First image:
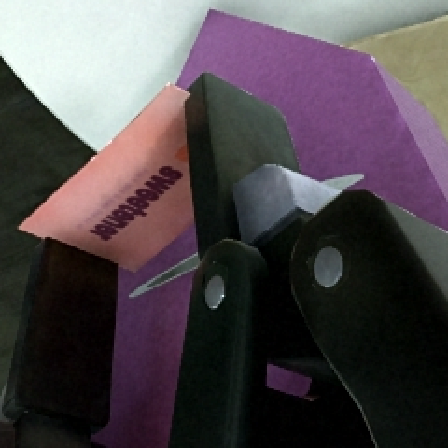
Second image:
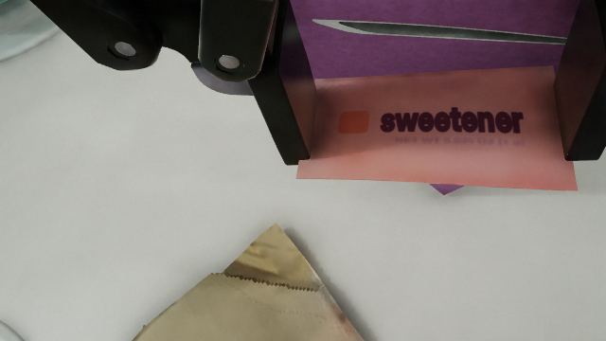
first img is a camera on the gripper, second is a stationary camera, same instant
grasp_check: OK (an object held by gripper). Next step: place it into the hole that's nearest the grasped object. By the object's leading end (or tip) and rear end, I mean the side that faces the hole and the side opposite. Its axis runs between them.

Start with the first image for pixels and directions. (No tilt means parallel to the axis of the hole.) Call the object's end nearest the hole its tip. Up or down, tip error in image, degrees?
Up 9°

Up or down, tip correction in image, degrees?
Down 9°

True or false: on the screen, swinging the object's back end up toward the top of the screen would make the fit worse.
False

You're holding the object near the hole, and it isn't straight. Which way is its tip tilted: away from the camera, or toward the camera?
toward

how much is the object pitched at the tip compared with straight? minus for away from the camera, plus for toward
+4°

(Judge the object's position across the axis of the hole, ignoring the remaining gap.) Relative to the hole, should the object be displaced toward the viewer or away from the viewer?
Away from the viewer

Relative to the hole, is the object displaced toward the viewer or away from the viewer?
Toward the viewer
